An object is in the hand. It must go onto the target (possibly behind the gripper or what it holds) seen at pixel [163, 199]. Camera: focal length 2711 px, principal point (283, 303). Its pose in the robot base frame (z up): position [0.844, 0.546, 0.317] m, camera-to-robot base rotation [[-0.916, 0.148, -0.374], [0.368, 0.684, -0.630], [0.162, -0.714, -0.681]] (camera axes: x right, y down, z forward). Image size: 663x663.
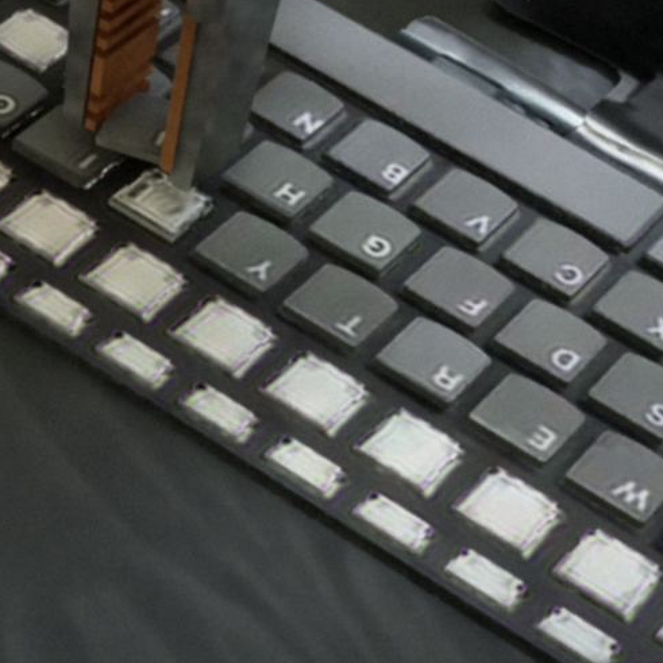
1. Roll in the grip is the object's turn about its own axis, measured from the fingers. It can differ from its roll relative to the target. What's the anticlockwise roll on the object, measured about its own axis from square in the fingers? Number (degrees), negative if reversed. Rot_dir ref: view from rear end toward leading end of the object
18

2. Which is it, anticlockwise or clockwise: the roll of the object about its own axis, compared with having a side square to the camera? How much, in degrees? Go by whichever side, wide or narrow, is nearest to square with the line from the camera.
clockwise, 13°

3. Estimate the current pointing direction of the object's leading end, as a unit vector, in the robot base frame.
[-0.01, 0.01, -1.00]

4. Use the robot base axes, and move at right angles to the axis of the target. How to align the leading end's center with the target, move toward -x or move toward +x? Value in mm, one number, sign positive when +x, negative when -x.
-0.1

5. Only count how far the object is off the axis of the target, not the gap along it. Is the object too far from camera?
Yes

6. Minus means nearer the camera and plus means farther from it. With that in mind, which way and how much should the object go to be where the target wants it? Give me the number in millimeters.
-8.2 mm

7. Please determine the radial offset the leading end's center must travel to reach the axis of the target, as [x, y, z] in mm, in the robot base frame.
[-0.1, 9.3, 0.0]

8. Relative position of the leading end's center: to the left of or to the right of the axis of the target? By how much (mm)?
left, 4.2 mm

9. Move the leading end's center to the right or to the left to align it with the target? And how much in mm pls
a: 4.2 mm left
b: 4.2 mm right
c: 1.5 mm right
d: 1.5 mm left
b

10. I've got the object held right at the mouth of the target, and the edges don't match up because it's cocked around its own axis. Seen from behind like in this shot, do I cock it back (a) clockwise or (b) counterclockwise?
a

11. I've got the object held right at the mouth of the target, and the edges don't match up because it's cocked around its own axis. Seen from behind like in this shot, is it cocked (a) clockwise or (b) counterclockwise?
b

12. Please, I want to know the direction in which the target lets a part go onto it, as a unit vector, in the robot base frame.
[0.00, 0.00, -1.00]
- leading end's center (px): (150, 131)
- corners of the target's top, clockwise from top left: (108, 199), (154, 163), (217, 200), (172, 237)
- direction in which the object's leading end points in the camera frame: [-0.15, 0.72, 0.68]
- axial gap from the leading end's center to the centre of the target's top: 7.8 mm
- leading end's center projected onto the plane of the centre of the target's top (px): (145, 165)
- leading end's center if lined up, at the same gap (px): (169, 166)
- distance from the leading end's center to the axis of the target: 9.3 mm
